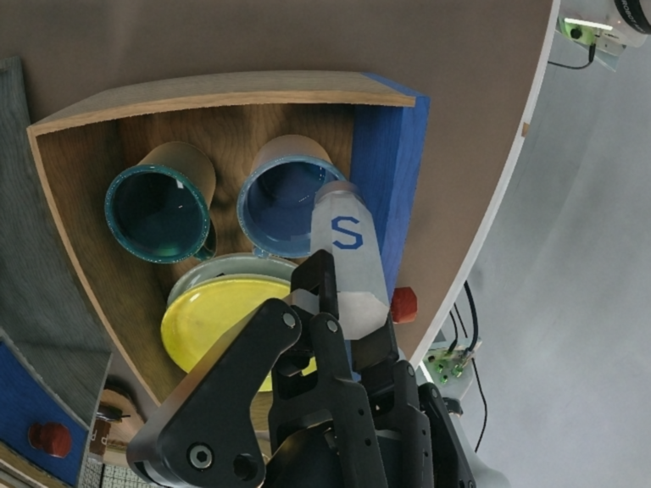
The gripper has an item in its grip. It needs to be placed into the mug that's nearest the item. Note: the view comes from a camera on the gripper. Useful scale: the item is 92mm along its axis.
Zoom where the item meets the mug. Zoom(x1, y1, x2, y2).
zoom(180, 40, 480, 340)
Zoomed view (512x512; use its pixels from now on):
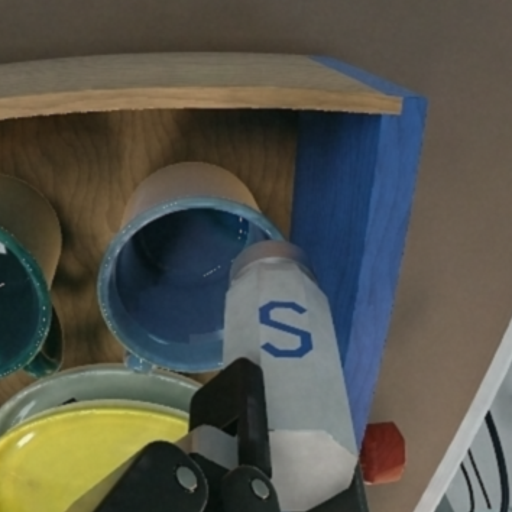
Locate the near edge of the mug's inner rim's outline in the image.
(175, 211)
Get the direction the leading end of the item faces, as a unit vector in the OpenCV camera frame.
[-0.01, -0.64, 0.76]
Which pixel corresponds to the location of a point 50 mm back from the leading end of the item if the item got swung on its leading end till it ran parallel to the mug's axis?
(301, 352)
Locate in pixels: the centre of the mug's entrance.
(198, 293)
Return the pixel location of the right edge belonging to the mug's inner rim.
(287, 272)
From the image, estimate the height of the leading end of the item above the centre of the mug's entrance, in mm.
3 mm
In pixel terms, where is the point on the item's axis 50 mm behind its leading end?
(279, 363)
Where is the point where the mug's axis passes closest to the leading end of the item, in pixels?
(199, 297)
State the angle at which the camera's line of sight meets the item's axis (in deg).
33°
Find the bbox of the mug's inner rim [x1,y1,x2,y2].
[107, 207, 288, 366]
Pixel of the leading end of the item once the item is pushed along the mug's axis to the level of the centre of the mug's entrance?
(271, 271)
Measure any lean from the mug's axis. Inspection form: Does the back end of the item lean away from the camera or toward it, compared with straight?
The back end leans 3° away from the camera.
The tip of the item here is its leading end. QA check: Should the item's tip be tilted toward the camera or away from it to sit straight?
The tip should be tilted 3° away from the camera.
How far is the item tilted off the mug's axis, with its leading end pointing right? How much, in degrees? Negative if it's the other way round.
8
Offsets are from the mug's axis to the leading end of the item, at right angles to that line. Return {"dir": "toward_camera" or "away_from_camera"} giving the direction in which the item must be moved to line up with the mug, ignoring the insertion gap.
{"dir": "away_from_camera"}
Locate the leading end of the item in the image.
(272, 274)
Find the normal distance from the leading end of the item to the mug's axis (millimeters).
29 mm
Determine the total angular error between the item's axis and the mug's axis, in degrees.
9°
